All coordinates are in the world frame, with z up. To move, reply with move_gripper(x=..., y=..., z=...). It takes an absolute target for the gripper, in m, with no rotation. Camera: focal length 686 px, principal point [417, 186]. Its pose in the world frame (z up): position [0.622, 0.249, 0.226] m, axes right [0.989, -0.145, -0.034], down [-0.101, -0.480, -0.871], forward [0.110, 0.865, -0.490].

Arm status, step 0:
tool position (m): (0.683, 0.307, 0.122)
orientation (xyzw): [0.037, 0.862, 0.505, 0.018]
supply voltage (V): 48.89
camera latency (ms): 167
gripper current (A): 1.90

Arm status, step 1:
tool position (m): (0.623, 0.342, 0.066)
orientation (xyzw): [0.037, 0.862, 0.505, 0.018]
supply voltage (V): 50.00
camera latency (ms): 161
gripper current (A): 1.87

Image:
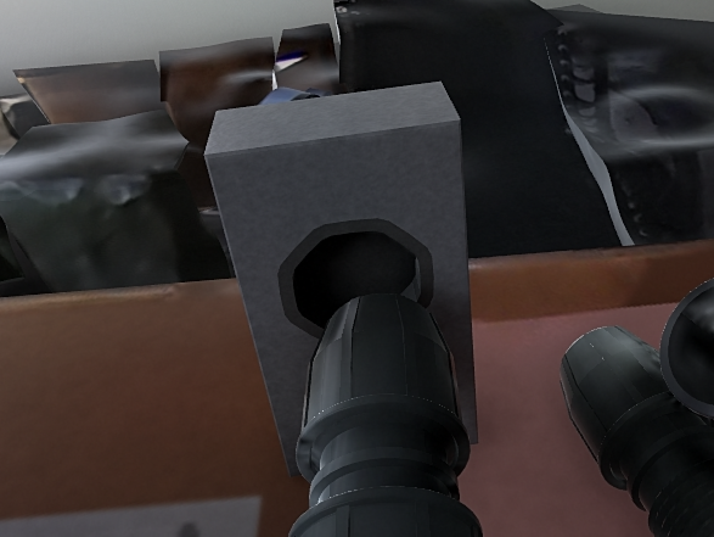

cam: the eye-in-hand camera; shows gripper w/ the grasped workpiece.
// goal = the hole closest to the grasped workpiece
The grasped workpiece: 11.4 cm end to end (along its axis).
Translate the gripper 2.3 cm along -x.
move_gripper(x=0.600, y=0.342, z=0.066)

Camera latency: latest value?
161 ms
